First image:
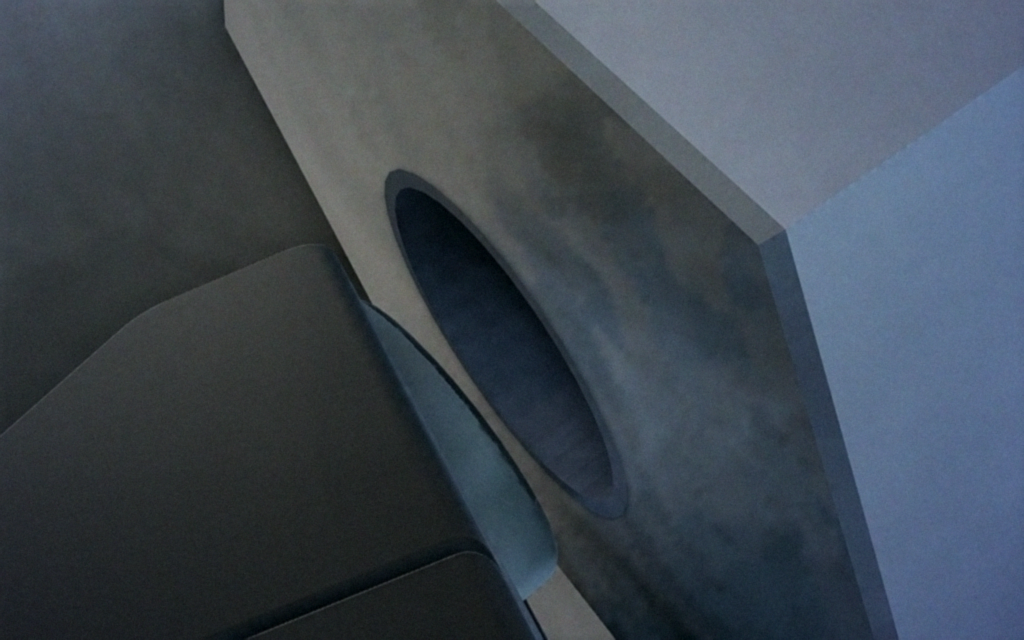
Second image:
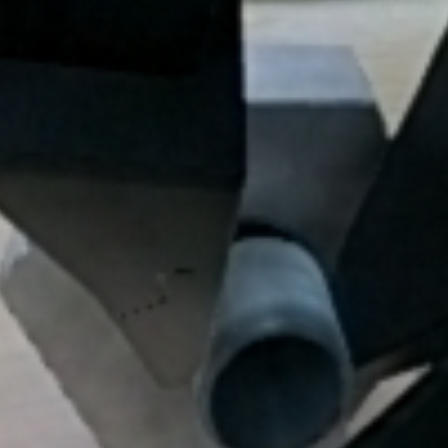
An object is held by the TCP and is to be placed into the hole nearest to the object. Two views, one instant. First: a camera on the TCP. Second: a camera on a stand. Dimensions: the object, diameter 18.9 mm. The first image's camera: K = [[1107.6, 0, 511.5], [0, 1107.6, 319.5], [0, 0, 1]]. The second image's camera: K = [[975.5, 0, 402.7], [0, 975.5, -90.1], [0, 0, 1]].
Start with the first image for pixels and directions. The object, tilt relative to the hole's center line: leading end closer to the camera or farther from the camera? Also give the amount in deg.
Farther, 2°
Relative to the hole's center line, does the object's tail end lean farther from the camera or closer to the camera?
Closer
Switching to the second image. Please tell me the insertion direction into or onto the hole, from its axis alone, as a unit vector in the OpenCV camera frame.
[-0.21, -0.24, 0.95]
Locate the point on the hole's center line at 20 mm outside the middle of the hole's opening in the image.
(248, 381)
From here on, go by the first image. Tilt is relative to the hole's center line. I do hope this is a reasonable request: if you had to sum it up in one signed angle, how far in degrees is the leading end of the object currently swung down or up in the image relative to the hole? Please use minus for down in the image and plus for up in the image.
+4°
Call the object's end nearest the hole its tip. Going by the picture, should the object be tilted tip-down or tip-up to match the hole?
tip-down
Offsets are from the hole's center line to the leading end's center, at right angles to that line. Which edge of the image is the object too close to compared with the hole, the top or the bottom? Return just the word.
bottom
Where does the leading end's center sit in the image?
(453, 431)
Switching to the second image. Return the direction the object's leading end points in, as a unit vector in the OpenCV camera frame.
[-0.26, -0.18, 0.95]
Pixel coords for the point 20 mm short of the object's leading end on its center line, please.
(276, 388)
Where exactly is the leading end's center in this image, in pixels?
(257, 296)
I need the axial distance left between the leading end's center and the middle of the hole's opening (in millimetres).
4.8 mm
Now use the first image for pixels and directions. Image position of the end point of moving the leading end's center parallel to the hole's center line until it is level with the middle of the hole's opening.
(522, 384)
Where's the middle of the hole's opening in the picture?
(498, 347)
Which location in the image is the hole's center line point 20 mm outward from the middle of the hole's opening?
(186, 554)
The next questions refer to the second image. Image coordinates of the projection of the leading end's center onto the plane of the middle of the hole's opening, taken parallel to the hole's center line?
(254, 276)
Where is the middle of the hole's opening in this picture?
(239, 285)
